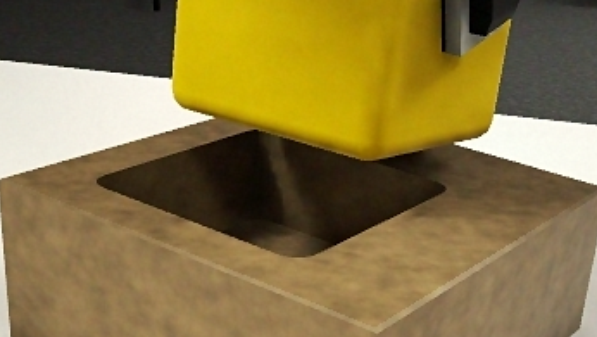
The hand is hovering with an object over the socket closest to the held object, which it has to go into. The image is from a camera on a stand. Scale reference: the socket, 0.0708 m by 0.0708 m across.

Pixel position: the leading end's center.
(335, 124)
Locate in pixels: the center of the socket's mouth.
(277, 184)
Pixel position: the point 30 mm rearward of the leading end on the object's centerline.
(348, 18)
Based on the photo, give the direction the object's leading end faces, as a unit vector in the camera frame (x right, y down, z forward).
[-0.14, 0.92, 0.36]
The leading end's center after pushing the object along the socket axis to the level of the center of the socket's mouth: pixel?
(332, 158)
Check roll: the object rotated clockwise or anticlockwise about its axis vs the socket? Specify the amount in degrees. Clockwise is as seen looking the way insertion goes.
Anticlockwise, 1°
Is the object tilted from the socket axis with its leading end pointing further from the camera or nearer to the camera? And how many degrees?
Nearer, 6°
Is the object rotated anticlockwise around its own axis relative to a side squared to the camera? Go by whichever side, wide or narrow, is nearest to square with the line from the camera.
No
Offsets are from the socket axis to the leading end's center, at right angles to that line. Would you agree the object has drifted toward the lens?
No
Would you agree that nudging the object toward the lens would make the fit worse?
No
